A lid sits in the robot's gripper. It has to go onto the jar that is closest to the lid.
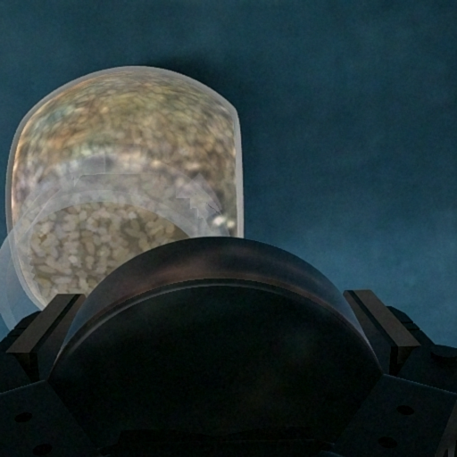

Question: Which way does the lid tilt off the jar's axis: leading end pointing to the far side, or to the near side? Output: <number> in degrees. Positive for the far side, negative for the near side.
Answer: 7
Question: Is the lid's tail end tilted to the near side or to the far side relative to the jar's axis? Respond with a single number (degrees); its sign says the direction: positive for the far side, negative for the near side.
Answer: -7
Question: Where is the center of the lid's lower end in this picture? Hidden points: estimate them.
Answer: (215, 375)
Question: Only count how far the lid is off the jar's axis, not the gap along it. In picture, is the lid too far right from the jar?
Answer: Yes
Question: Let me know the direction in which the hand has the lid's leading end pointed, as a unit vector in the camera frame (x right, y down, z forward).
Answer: [-0.04, -0.33, 0.94]
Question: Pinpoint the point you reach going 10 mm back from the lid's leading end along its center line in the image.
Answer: (216, 405)
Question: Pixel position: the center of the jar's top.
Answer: (112, 297)
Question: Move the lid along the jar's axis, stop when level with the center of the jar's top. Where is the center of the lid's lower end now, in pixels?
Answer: (215, 303)
